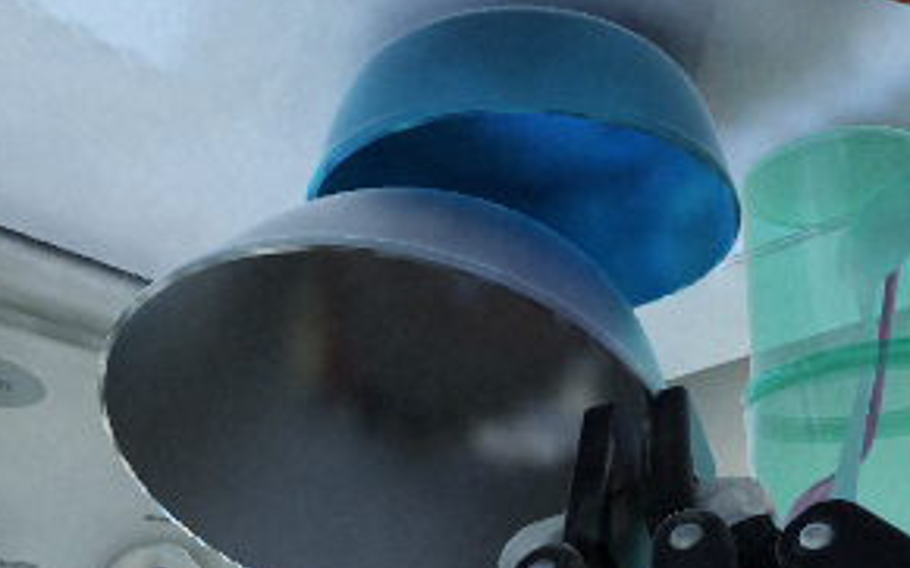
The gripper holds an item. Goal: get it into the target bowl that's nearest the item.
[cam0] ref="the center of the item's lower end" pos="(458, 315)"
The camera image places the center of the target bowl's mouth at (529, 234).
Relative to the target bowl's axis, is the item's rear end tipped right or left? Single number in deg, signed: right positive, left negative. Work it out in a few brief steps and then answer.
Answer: Leading end at (458, 315)
50 mm back along its center line: (397, 472)
If it were straight, that would be at (448, 519)
The difference has a component of 47.8 px left
At about 4.83 px/mm, that's 47.8 / 4.83 = 9.9 mm
Its rear end leans asin(9.9 / 50) = 11° that way, so its leading end points right
Final answer: -11
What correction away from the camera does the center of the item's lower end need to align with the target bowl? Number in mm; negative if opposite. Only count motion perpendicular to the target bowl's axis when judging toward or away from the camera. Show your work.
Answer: Leading end at (458, 315), target bowl at (529, 234)
Gap along the axis ≈ 26.0 mm
Pushed straight in, it lands at (463, 224)
Its miss has a component of 7.2 px closer to the camera
Scale that way ≈ 1.96 px/mm
Offset = 7.2 / 1.96 = 3.7 mm
Final answer: 3.7
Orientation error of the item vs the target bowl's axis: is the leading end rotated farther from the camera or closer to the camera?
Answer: Farther
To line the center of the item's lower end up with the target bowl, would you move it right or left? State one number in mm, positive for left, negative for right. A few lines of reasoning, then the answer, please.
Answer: Leading end at (458, 315), target bowl at (529, 234)
Gap along the axis ≈ 26.0 mm
Pushed straight in, it lands at (463, 224)
Its miss has a component of 67.0 px left
Scale that way ≈ 3.9 px/mm
Offset = 67.0 / 3.9 = 17.2 mm
Final answer: -17.2
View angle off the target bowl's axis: 60 degrees
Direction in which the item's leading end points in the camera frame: [0.09, -0.62, 0.78]
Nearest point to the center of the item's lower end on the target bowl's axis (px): (528, 323)
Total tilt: 26 degrees
